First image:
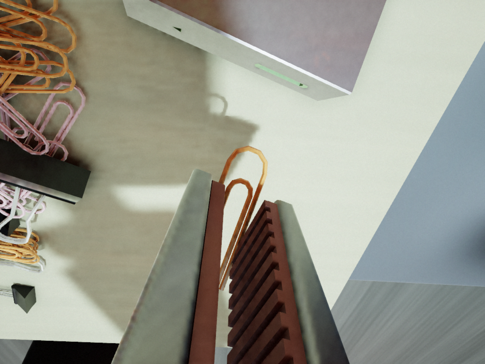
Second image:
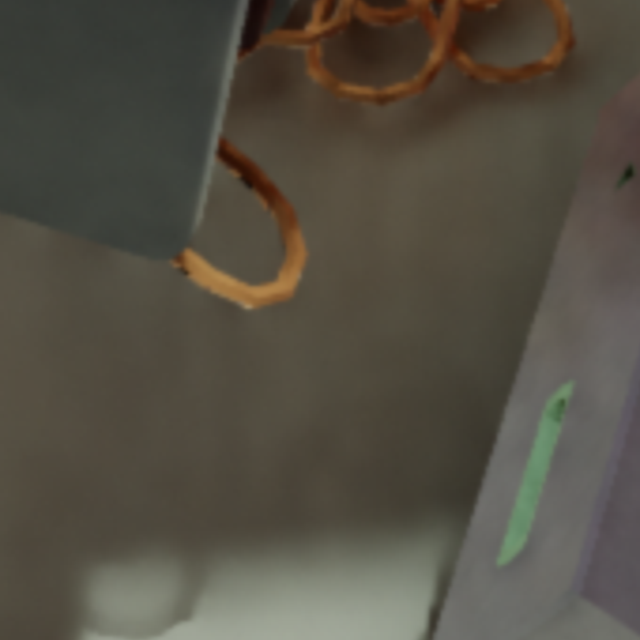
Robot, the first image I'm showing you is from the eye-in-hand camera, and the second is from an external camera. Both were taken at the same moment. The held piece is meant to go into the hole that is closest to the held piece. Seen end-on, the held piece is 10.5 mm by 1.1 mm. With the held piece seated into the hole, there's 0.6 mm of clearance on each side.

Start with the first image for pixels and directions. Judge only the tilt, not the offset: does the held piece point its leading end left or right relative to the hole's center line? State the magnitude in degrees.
Right, 1 degree

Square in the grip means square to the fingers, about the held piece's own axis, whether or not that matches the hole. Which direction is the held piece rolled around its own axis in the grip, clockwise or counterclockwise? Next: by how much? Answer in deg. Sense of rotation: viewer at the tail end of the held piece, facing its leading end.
0 degrees
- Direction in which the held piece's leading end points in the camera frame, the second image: [0.69, 0.58, 0.43]
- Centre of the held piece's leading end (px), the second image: [298, 279]
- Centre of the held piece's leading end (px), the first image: [254, 148]

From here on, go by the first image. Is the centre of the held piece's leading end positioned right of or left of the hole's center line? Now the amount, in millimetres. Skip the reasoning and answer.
0 mm

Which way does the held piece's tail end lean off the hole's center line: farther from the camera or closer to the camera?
Closer

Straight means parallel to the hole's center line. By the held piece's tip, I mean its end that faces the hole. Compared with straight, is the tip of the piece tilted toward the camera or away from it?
The tip is tilted 4° away from the camera.
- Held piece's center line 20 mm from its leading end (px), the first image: [225, 226]

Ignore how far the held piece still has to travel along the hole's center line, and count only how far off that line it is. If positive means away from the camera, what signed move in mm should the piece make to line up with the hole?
+2 mm

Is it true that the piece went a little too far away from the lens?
No
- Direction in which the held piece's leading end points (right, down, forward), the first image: [0.35, -0.94, 0.01]

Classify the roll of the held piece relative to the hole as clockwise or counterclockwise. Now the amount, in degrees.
Counterclockwise, 4 degrees
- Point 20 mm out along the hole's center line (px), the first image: [253, 155]
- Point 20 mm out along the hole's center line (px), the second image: [257, 284]
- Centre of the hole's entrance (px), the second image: [535, 472]
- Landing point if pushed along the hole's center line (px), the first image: [281, 74]
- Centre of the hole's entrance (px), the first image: [281, 76]
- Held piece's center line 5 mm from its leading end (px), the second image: [230, 225]
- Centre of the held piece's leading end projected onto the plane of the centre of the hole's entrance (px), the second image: [553, 452]
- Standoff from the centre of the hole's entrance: 18 mm

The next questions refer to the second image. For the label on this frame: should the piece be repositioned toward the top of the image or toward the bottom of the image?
Bottom

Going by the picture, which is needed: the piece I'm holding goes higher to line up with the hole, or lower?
lower
